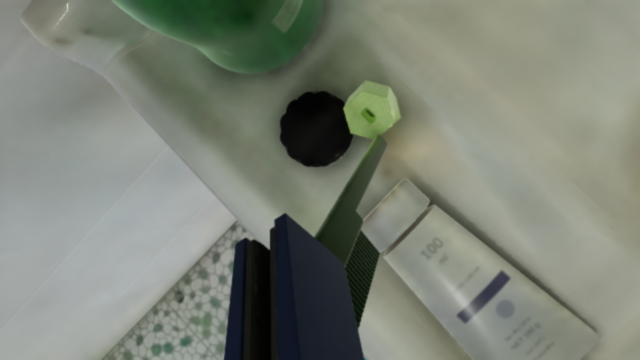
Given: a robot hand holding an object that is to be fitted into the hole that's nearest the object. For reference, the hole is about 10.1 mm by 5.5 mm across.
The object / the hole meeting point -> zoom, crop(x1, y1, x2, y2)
crop(340, 90, 440, 190)
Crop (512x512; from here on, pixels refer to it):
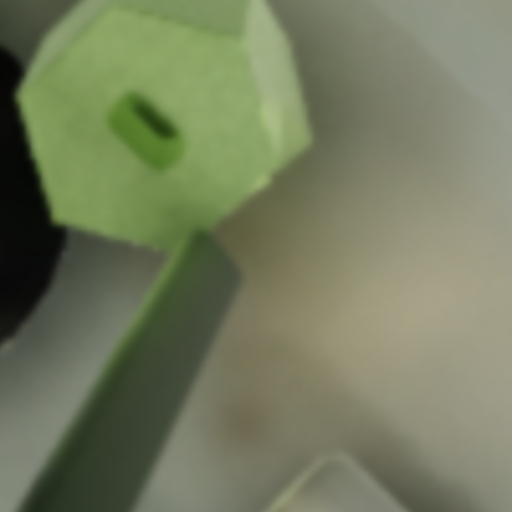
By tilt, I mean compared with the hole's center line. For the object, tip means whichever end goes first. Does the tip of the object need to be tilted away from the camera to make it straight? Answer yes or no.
no
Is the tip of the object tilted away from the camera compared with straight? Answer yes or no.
yes
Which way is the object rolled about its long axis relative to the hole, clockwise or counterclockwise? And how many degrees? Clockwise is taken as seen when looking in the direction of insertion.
5.4° clockwise
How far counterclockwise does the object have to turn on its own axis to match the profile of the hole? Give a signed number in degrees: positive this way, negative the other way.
5.4
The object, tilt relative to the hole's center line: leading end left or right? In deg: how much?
4.7° right
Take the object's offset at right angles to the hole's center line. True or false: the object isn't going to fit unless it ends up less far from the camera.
True
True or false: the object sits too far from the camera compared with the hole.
True
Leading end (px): [212, 261]
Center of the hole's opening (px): [146, 132]
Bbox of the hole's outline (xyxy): [106, 93, 186, 171]
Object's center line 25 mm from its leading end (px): [187, 309]
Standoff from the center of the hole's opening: 0.6 mm
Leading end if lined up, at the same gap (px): [146, 133]
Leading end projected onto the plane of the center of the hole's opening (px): [213, 259]
